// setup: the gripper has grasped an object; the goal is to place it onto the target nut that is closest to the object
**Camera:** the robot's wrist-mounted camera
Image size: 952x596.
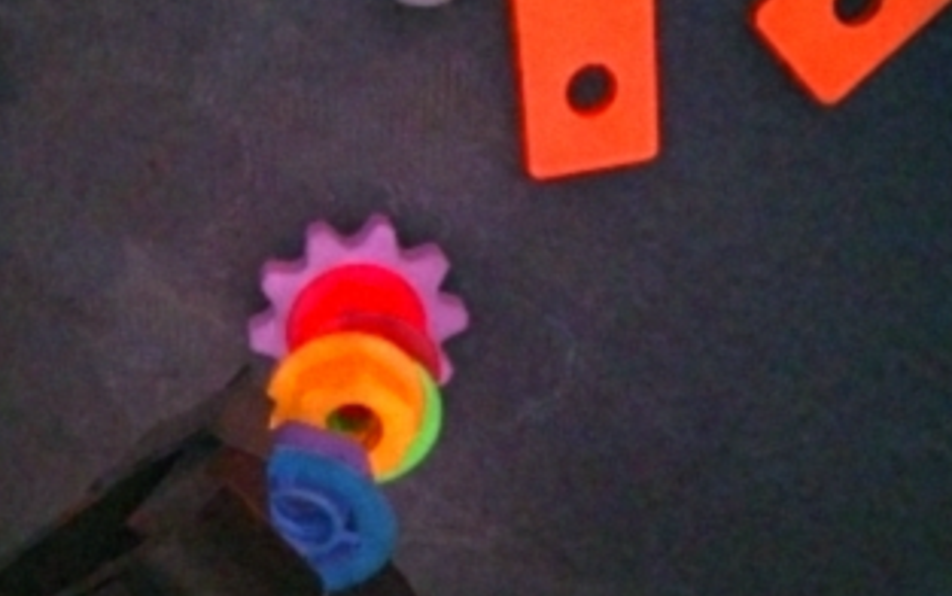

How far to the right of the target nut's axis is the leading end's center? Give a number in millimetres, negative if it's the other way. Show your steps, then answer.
Leading end at (308, 476), target nut at (351, 432)
Gap along the axis ≈ 28.7 mm
Pushed straight on, it lands at (297, 403)
Its miss has a component of 48.0 px to the left
Scale that way ≈ 4.9 px/mm
Offset = 48.0 / 4.9 = 9.8 mm
=> -9.8
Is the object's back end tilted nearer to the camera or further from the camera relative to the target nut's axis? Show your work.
Leading end at (308, 476)
10 mm back along its center line: (298, 514)
If it were straight, that would be at (313, 506)
The difference has a component of 7.3 px further from the camera
At about 4.85 px/mm, that's 7.3 / 4.85 = 1.5 mm
Its back end leans asin(1.5 / 10) = 9° that way, so its leading end points nearer to the camera
=> further
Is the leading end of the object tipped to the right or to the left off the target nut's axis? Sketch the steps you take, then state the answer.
Leading end at (308, 476)
10 mm back along its center line: (298, 514)
If it were straight, that would be at (313, 506)
The difference has a component of 15.7 px to the left
At about 5.76 px/mm, that's 15.7 / 5.76 = 2.7 mm
Its back end leans asin(2.7 / 10) = 16° that way, so its leading end points to the right
=> right
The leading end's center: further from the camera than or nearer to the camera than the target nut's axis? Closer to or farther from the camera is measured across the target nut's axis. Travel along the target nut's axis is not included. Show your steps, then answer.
Leading end at (308, 476), target nut at (351, 432)
Gap along the axis ≈ 28.7 mm
Pushed straight on, it lands at (297, 403)
Its miss has a component of 38.9 px nearer to the camera
Scale that way ≈ 4.29 px/mm
Offset = 38.9 / 4.29 = 9.1 mm
=> nearer
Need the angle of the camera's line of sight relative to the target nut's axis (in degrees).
30
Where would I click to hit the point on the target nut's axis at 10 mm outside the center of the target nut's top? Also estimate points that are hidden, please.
(357, 456)
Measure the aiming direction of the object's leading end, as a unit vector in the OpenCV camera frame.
[0.18, -0.62, 0.76]
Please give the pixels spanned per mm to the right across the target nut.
4.9
